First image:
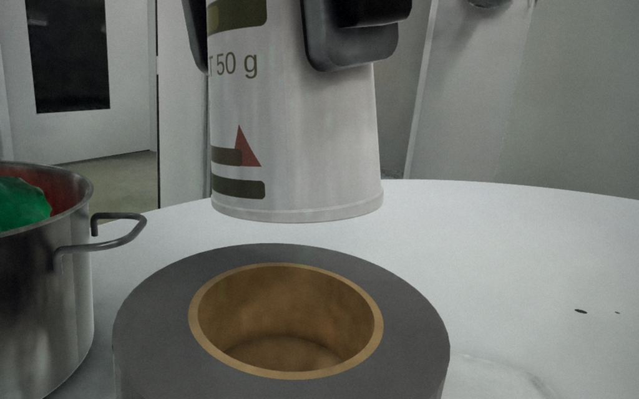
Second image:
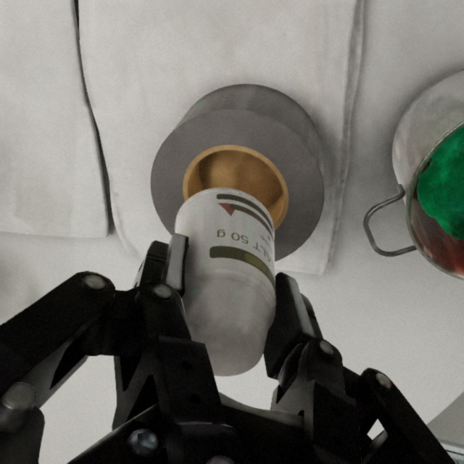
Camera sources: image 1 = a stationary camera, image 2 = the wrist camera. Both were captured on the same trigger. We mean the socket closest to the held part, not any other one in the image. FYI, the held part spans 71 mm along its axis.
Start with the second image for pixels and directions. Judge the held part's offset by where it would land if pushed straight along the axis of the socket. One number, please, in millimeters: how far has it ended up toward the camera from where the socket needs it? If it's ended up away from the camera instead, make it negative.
-1 mm
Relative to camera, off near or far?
Far
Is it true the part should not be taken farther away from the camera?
Yes
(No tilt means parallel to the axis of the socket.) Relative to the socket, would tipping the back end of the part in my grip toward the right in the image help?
No
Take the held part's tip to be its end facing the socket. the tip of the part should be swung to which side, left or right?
right
